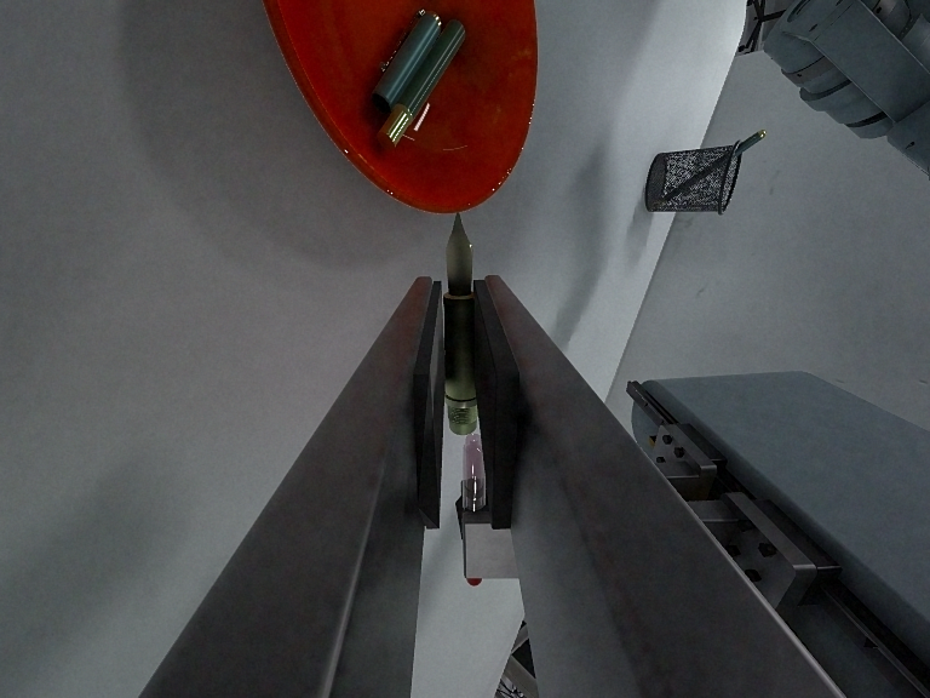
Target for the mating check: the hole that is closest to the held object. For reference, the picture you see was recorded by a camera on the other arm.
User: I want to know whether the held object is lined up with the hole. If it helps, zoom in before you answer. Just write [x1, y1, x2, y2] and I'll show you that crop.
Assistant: [410, 360, 550, 500]
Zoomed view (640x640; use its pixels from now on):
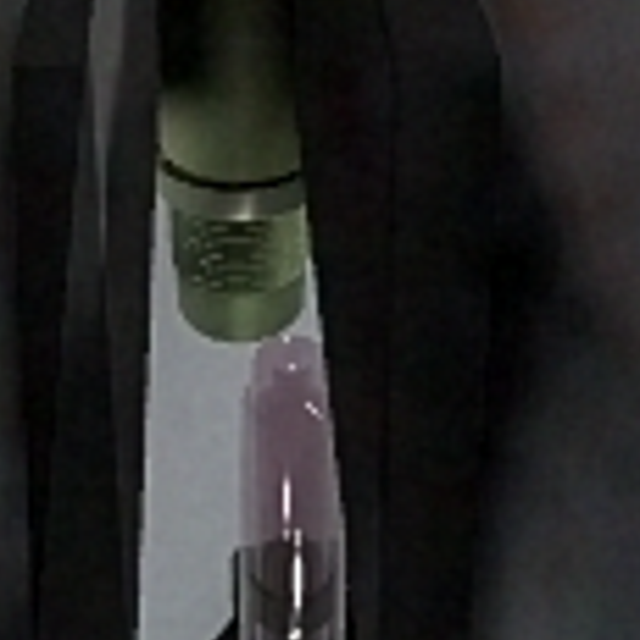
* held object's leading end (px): (291, 359)
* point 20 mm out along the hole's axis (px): (246, 533)
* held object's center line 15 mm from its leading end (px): (292, 521)
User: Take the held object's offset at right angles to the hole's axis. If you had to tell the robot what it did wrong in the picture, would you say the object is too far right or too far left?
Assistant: I'd say it's too far right.
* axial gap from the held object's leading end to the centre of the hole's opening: 6.7 mm
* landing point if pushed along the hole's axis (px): (291, 281)
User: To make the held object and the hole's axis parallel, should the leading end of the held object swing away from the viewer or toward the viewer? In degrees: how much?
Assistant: 0°
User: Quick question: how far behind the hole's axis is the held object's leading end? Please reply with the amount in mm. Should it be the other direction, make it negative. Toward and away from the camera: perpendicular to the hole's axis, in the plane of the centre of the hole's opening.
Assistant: 2.7
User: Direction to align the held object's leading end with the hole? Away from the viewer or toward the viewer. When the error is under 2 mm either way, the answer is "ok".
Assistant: toward
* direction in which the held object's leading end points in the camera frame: [-0.01, -0.91, -0.41]
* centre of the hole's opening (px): (241, 305)
